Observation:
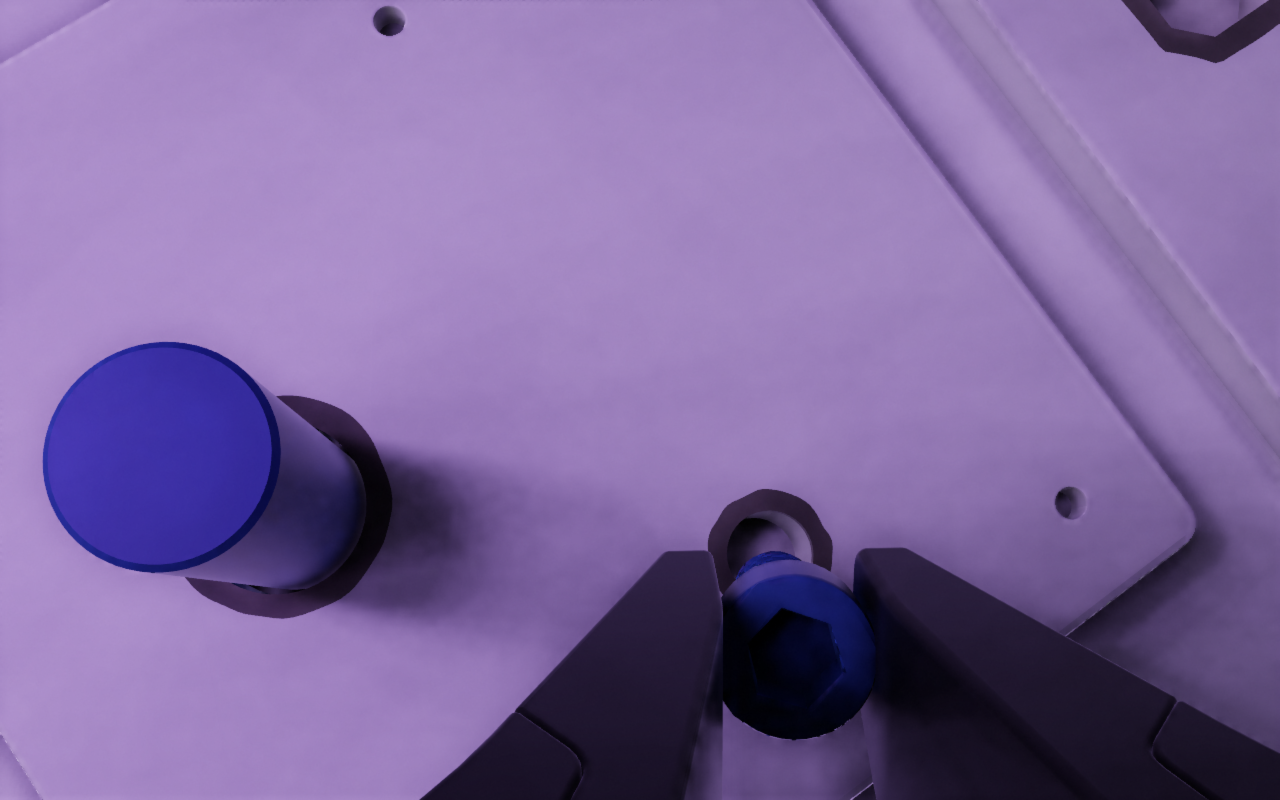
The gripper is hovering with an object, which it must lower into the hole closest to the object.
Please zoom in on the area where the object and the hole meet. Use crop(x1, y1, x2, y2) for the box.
crop(650, 490, 920, 760)
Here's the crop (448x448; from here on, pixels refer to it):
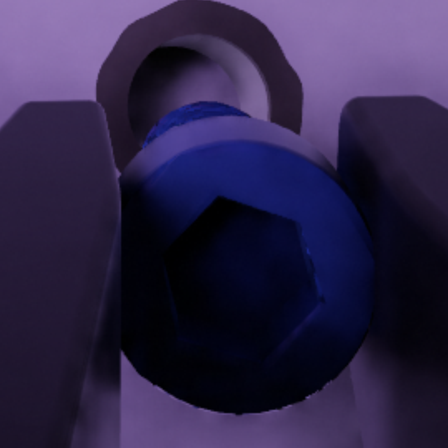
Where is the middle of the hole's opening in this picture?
(199, 106)
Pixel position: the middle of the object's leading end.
(206, 169)
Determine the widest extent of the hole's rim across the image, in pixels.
147 px
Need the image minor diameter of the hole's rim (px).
141 px
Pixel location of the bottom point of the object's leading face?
(207, 239)
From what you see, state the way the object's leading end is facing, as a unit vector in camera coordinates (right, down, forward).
[0.05, -0.01, 1.00]
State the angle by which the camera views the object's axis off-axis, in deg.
9°
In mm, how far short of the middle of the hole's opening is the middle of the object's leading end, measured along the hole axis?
Hard to tell from nearly end-on: roughly 2 to 17 mm. A side view would help.
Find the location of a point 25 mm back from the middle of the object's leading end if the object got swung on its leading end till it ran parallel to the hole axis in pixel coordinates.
(298, 156)
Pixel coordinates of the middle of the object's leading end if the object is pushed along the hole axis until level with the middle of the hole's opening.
(194, 170)
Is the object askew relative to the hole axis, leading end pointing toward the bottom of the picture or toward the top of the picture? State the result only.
up
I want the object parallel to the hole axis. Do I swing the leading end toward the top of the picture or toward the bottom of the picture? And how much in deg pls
down, 10°
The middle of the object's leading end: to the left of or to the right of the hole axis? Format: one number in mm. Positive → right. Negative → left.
-0.4
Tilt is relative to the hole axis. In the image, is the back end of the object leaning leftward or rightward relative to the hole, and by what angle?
Leftward, 7°
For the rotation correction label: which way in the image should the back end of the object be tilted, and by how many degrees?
Right, 7°
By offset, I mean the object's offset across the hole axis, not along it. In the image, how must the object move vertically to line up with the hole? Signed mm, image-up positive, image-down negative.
+3.9 mm
